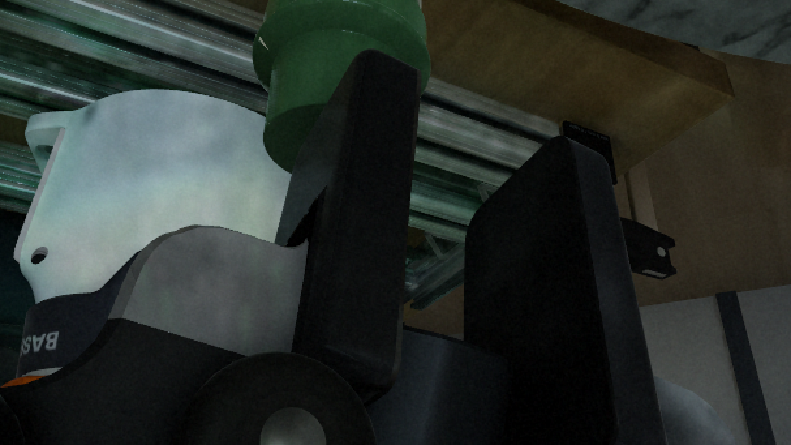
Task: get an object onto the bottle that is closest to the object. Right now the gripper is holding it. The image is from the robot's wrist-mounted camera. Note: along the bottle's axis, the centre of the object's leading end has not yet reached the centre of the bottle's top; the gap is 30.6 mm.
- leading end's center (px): (411, 344)
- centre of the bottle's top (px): (332, 149)
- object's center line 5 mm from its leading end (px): (401, 391)
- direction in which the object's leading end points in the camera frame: [0.23, -0.91, 0.34]
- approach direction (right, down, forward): [0.05, -0.86, 0.51]
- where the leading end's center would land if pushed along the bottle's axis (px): (416, 122)
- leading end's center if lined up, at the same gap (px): (308, 357)
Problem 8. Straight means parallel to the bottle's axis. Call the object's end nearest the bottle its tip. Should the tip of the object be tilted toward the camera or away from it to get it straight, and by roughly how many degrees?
Away from the camera, 10°
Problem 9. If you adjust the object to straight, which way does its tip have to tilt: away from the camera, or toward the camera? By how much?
Away from the camera, 10 degrees
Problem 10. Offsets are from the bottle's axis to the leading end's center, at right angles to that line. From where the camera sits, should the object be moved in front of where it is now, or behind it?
behind
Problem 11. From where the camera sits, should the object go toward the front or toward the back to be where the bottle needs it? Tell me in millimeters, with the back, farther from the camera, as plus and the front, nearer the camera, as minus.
+7.4 mm
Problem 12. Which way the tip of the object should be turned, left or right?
It should be turned to the left.
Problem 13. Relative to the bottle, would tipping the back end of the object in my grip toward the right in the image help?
Yes
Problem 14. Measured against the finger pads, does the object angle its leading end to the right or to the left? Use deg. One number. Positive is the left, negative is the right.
1
